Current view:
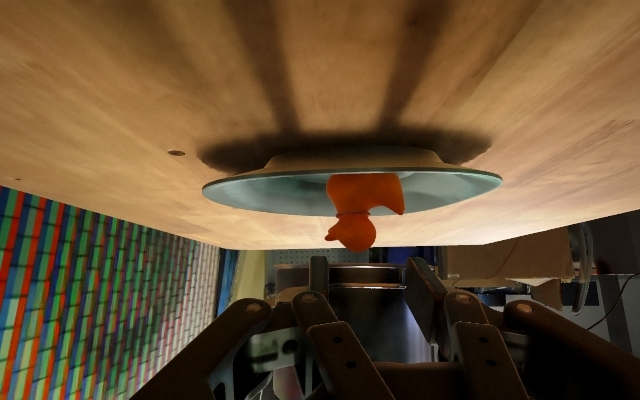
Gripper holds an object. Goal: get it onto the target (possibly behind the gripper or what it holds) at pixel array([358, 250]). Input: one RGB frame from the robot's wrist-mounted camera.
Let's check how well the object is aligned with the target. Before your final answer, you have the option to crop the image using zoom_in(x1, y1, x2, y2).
zoom_in(220, 150, 450, 380)
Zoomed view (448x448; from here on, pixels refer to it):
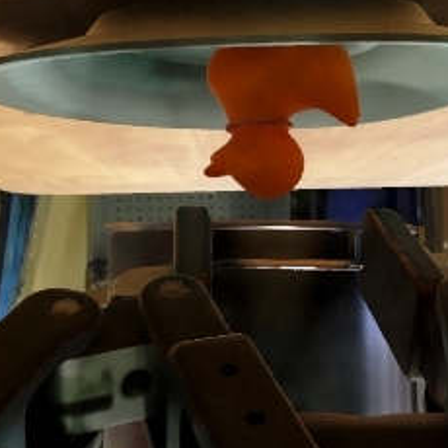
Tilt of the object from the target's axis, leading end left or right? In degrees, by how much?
Right, 1 degree
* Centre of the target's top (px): [268, 195]
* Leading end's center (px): [256, 226]
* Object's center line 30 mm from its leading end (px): [257, 326]
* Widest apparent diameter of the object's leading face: 315 px
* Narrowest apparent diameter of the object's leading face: 14 px
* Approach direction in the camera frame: [-0.02, -0.98, 0.22]
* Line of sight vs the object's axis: 88 degrees
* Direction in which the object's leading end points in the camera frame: [0.00, -0.98, 0.22]
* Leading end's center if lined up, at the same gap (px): [270, 226]
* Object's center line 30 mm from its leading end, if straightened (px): [260, 326]
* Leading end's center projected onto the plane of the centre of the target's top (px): [255, 195]
